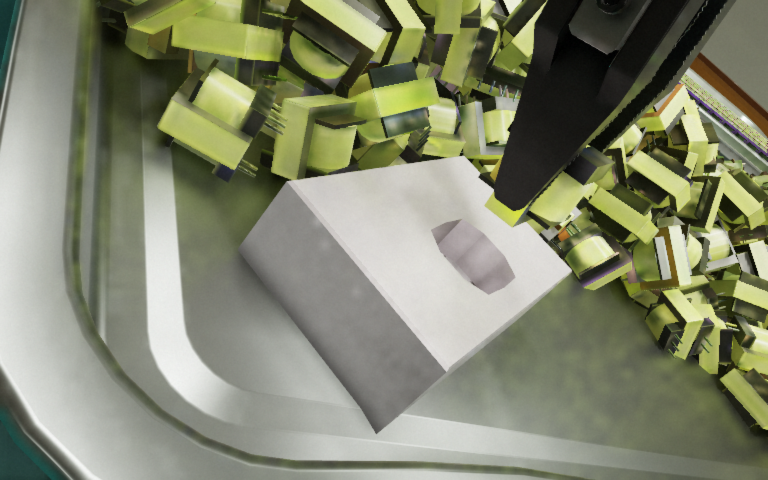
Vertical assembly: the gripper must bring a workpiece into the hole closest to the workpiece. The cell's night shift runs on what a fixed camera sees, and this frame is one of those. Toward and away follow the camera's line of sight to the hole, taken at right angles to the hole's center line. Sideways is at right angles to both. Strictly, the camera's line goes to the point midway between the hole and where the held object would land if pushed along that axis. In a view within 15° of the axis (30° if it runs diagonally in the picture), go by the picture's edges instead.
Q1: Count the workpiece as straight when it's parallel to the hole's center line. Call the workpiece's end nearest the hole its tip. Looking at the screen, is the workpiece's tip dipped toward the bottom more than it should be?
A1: Yes
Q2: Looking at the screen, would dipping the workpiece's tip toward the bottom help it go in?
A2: No
